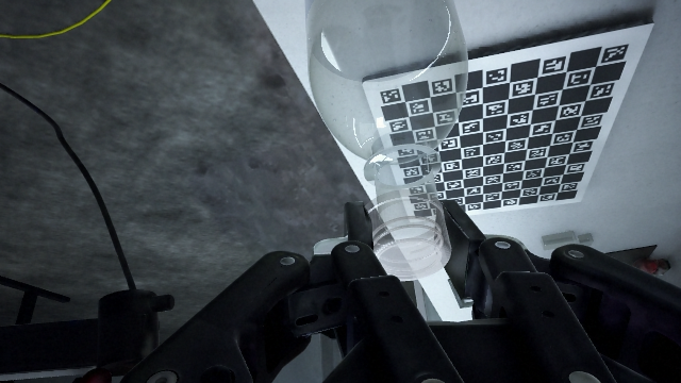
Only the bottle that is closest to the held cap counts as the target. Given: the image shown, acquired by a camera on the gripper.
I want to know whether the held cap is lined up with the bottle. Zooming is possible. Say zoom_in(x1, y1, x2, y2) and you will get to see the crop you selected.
zoom_in(280, 120, 490, 330)
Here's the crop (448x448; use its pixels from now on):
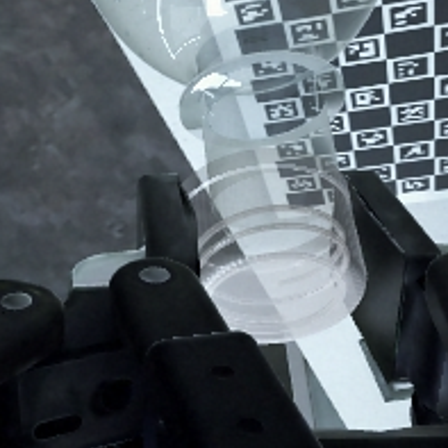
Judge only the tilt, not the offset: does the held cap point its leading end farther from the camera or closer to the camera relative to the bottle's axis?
farther
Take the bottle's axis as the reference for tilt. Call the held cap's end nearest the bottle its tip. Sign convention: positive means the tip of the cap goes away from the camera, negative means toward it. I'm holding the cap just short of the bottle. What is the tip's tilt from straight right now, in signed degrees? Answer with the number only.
11
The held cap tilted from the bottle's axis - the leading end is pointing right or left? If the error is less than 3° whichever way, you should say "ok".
ok
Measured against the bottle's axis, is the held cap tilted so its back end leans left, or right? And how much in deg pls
right, 1°
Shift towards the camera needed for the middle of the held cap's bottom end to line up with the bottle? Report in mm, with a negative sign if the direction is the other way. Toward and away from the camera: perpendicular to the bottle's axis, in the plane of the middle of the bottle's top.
-2
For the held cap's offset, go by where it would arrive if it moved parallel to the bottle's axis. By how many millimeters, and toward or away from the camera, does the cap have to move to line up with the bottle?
2 mm away from the camera.
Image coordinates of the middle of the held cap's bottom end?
x=259, y=205
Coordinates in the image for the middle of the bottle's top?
x=263, y=112
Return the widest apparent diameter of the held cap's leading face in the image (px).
178 px
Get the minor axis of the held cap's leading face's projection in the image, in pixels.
105 px
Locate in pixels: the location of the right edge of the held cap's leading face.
x=348, y=191
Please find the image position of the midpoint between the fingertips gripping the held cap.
x=253, y=218
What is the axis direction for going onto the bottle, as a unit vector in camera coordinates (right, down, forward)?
[-0.06, -0.87, 0.49]
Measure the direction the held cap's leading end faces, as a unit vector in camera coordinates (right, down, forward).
[-0.04, -0.76, 0.65]
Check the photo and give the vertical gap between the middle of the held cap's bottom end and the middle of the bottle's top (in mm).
20 mm
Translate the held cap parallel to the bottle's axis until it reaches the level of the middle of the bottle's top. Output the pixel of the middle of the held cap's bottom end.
x=245, y=109
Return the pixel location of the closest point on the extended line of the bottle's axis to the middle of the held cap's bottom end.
x=278, y=208
